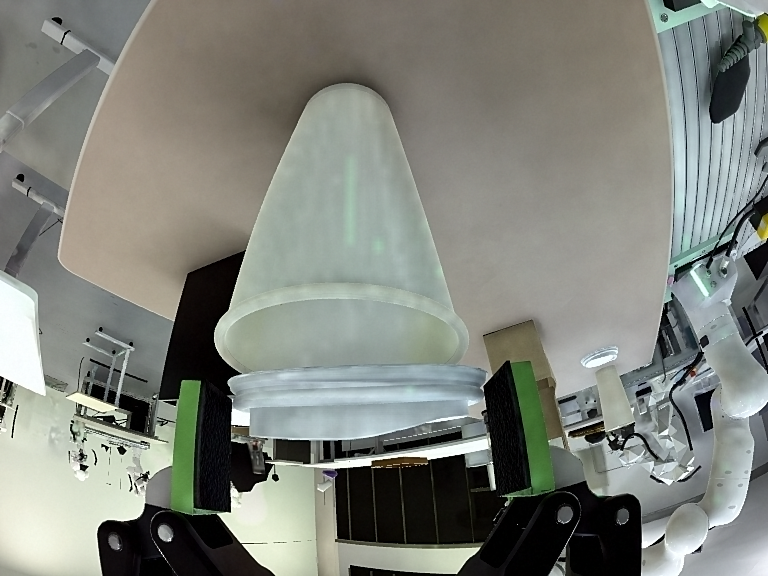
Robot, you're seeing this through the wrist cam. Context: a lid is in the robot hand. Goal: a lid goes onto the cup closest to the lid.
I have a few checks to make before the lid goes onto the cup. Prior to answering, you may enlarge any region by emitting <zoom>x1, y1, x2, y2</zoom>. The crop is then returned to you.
<zoom>140, 106, 610, 576</zoom>
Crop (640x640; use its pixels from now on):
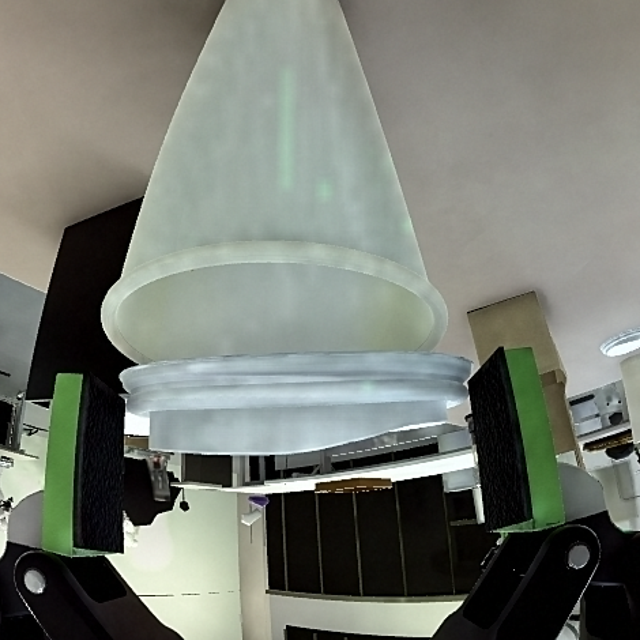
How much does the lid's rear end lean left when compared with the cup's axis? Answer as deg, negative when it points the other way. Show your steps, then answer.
Leading end at (296, 385)
10 mm back along its center line: (298, 422)
If it were straight, that would be at (298, 421)
The difference has a component of 0.6 px right
At about 3.84 px/mm, that's 0.6 / 3.84 = 0.2 mm
Its rear end leans asin(0.2 / 10) = 1° that way, so its leading end points left
Answer: -1
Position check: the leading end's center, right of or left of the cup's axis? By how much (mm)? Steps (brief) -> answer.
Leading end at (296, 385), cup at (275, 349)
Gap along the axis ≈ 7.6 mm
Pushed straight on, it lands at (296, 359)
Its miss has a component of 20.6 px right
Scale that way ≈ 3.77 px/mm
Offset = 20.6 / 3.77 = 5.5 mm
Answer: 5.5 mm right
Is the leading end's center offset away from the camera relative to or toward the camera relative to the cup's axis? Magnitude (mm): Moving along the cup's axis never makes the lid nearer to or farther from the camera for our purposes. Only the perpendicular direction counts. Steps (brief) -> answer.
Leading end at (296, 385), cup at (275, 349)
Gap along the axis ≈ 7.6 mm
Pushed straight on, it lands at (296, 359)
Its miss has a component of 10.2 px away from the camera
Scale that way ≈ 1.34 px/mm
Offset = 10.2 / 1.34 = 7.6 mm
Answer: 7.6 mm away
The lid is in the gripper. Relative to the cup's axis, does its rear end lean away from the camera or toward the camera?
Away
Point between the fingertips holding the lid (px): (289, 328)
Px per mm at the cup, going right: 3.9
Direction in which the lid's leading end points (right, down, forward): [-0.06, -0.91, 0.41]
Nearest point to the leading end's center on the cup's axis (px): (275, 376)
